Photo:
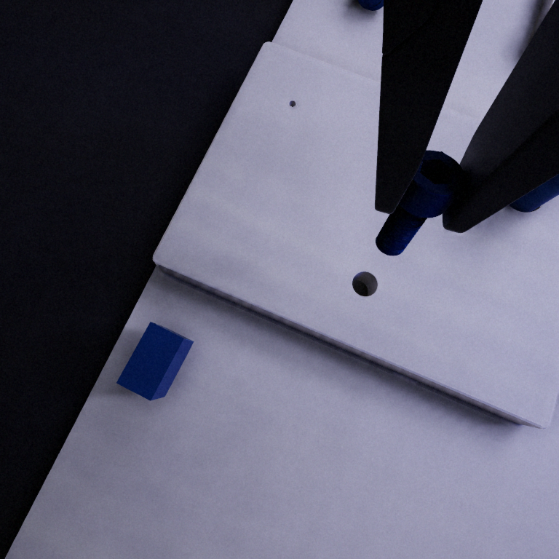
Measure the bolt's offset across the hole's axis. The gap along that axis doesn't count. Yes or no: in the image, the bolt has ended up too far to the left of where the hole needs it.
Yes
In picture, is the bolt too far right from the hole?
No
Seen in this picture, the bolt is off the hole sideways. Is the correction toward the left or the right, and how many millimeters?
Toward the right, 1 mm
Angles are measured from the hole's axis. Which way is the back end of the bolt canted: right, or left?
It's canted right.
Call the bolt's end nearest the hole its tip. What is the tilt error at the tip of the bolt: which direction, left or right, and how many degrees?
Left, 5°
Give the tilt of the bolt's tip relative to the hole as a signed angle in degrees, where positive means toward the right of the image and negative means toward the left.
-5°
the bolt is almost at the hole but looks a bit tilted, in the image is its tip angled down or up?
its tip is angled down.
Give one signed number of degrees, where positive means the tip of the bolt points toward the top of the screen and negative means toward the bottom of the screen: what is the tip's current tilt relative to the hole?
-15
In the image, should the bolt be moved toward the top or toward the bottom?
Bottom
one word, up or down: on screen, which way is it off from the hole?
up
